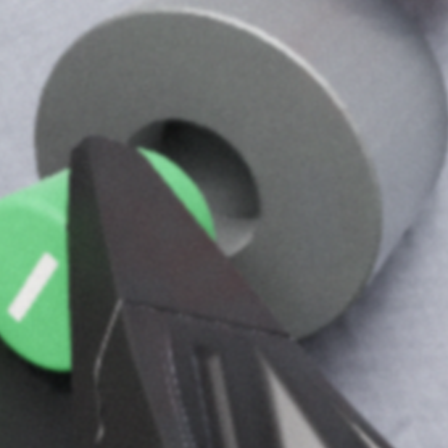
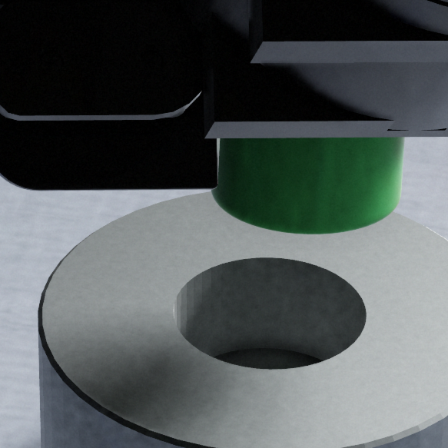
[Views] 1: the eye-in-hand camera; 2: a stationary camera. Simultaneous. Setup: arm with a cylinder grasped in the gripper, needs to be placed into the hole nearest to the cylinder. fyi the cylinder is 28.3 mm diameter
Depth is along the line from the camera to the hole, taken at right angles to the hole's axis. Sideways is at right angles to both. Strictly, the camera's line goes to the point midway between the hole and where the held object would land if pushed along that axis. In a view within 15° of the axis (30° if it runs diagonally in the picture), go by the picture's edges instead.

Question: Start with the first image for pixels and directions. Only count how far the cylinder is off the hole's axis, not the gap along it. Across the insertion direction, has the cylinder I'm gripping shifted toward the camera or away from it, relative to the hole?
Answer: It has shifted toward the camera.
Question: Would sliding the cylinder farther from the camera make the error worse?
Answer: No
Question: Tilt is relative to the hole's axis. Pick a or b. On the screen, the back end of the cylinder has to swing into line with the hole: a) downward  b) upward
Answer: a
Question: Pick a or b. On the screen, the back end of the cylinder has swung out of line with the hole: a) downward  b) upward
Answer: b
